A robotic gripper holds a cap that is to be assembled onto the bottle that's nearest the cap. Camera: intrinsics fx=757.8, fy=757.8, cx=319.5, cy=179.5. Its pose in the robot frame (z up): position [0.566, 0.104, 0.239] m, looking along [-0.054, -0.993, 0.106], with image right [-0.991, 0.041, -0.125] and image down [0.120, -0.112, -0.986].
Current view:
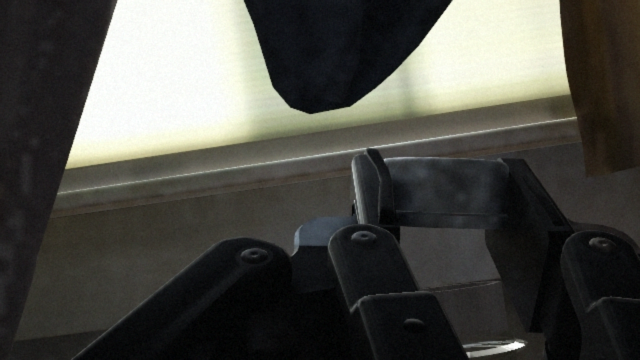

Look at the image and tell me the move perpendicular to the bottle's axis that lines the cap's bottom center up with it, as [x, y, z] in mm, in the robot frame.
[-0.1, -2.6, 0.0]

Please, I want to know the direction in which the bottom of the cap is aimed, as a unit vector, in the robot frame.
[0.15, -0.10, -0.98]

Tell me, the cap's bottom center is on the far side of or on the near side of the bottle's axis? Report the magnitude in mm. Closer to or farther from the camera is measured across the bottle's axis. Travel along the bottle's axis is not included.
Can't tell exactly from this view: somewhere between 7.0 mm to the near side and 10.0 mm to the far side. I'd look again from closer, or from another side.

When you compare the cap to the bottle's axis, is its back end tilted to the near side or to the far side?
near side

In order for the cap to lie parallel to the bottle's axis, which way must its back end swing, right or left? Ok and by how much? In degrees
left, 10°

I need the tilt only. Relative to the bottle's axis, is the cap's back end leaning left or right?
right

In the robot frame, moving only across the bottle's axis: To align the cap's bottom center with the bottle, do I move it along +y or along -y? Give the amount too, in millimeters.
-y, 2.6 mm

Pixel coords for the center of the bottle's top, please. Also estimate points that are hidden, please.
(447, 287)

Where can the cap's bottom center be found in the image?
(440, 225)

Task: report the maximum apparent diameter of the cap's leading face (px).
134 px

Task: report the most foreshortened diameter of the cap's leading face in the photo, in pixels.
5 px

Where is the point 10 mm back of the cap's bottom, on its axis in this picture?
(441, 179)

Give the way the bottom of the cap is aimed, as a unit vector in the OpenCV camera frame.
[-0.03, 1.00, -0.02]

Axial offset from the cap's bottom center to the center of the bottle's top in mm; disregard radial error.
13.5 mm

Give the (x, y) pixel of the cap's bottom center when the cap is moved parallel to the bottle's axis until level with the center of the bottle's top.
(449, 288)

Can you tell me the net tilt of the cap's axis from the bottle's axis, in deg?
10°
